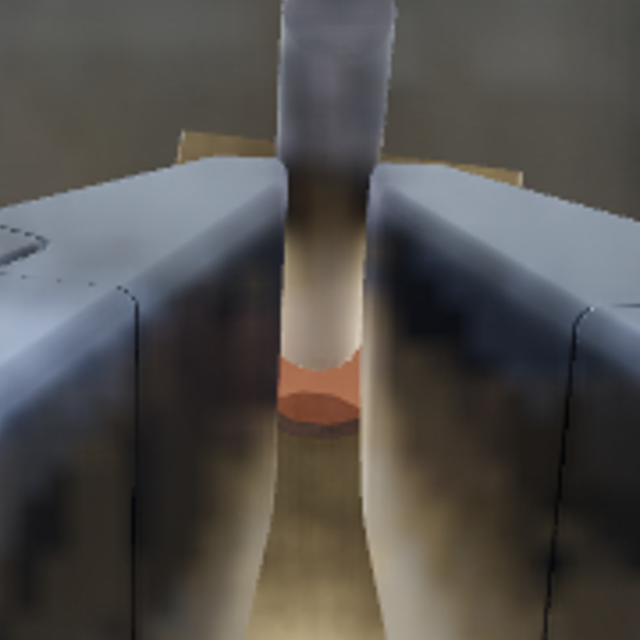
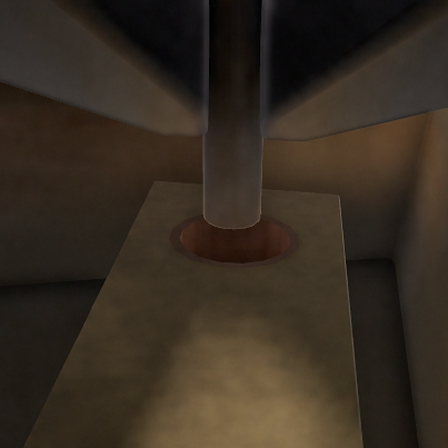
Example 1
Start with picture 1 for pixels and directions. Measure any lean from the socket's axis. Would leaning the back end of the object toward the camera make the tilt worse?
No
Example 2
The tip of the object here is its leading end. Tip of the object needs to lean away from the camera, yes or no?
Yes
